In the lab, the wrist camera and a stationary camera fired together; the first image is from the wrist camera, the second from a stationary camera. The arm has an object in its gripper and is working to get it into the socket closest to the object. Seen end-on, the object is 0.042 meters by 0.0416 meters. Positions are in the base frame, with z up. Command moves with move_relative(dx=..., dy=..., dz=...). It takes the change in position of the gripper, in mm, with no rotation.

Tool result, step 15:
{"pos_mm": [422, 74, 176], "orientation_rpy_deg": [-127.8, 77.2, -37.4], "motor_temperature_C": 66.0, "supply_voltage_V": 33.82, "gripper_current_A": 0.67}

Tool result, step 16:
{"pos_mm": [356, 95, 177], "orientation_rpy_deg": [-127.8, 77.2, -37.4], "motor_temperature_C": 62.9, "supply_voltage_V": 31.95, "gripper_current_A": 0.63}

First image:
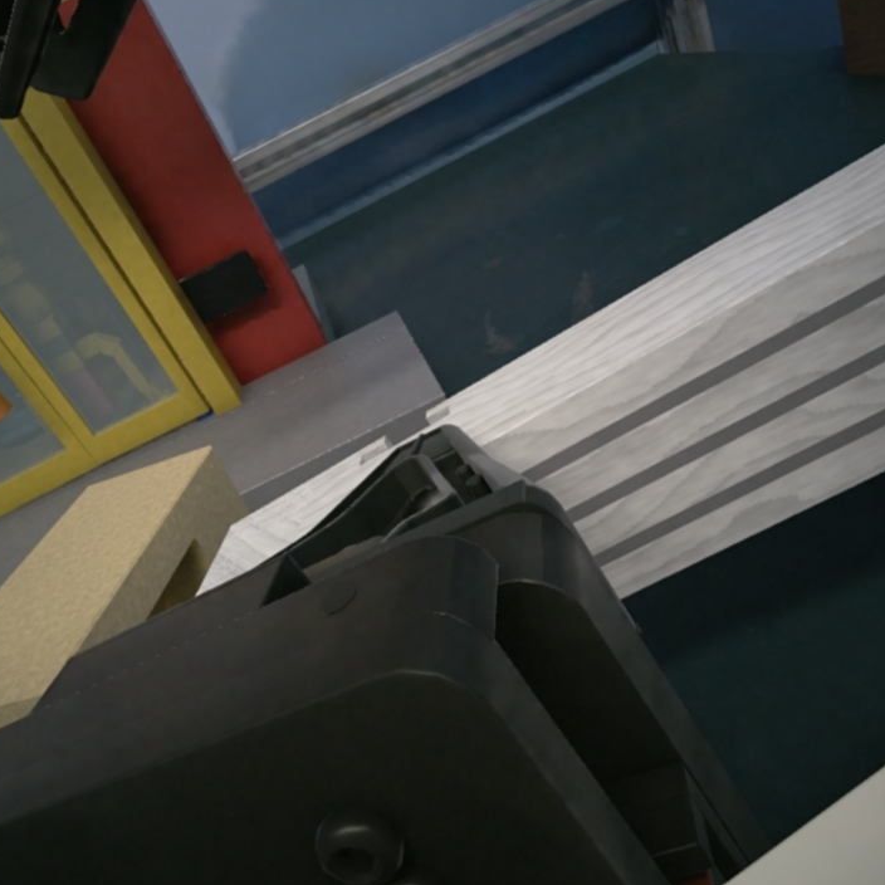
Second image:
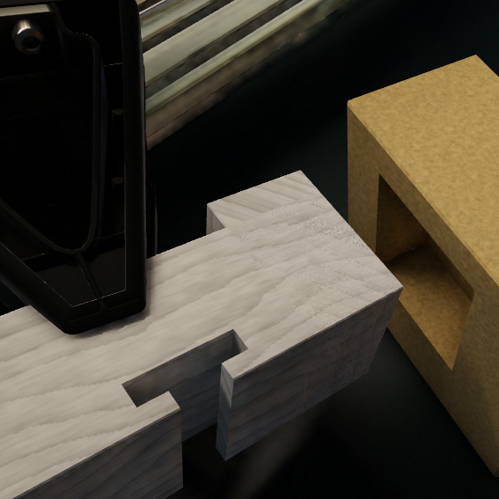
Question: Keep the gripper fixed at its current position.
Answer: move_relative(dx=0, dy=0, dz=0)
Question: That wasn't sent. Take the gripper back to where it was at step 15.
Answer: move_relative(dx=66, dy=-21, dz=-1)
